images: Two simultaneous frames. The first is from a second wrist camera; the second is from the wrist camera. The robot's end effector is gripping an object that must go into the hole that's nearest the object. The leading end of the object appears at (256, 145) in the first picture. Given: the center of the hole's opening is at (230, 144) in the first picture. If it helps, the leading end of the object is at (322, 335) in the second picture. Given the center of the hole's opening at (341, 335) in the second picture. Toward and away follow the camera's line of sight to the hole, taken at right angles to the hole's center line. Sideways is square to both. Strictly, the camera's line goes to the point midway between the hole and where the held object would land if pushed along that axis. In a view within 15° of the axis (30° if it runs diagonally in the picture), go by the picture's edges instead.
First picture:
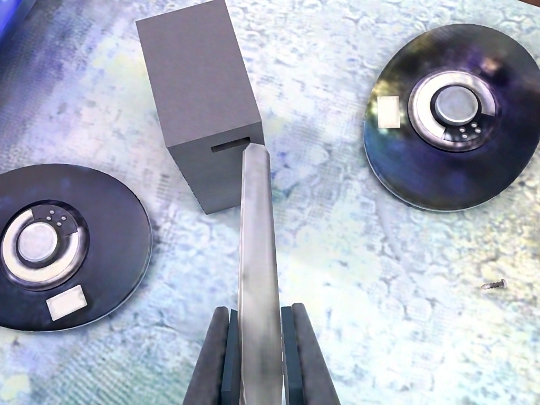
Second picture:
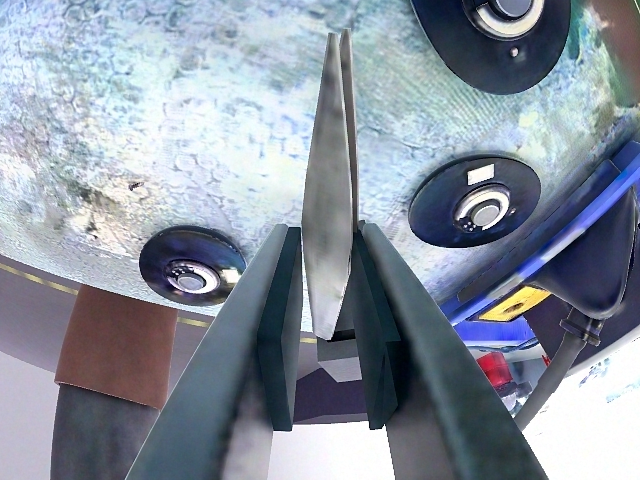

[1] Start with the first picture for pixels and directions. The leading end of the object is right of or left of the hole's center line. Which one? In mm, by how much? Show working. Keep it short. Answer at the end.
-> Leading end at (256, 145), hole at (230, 144)
Gap along the axis ≈ 2.6 mm
Pushed straight in, it lands at (254, 138)
Its miss has a component of 24.2 px right
Scale that way ≈ 2.9 px/mm
Offset = 24.2 / 2.9 = 8.3 mm
So: 8.3 mm right

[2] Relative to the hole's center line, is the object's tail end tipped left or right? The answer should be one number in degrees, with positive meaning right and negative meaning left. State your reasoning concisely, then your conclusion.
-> Leading end at (256, 145)
50 mm back along its center line: (258, 290)
If it were straight, that would be at (298, 284)
The difference has a component of 39.4 px left
At about 3.17 px/mm, that's 39.4 / 3.17 = 12.4 mm
Its tail end leans asin(12.4 / 50) = 14° that way, so its leading end points right
So: -14

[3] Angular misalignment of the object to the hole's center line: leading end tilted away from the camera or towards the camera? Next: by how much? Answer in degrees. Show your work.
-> If it were straight, the object would be seen about 66° from end-on
It's seen about 65° from end-on
Its tail end leans 66 - 65 = 1° towards the camera, so its leading end points away from the camera
So: 1° away

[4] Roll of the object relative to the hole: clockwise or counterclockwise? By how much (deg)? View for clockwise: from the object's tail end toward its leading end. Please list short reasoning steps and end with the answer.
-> Across its leading end, its midline runs from (246, 143) to (265, 147)
Matched to the hole, that would run from (245, 145) to (266, 144)
So it's rolled about 29° clockwise
So: 29° clockwise

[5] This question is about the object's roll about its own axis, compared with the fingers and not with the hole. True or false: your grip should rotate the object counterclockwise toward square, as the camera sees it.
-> True

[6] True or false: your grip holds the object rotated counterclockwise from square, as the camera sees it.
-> False
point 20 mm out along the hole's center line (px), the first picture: (245, 197)
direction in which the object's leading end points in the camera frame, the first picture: [-0.02, -0.95, 0.32]
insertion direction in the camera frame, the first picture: [-0.27, -0.91, 0.30]
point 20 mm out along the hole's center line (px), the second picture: (332, 319)
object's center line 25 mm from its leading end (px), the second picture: (323, 313)
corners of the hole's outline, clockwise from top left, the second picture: (326, 332), (355, 328), (356, 338), (326, 342)
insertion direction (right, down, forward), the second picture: [0.23, 0.61, 0.76]
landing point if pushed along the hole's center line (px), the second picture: (323, 337)
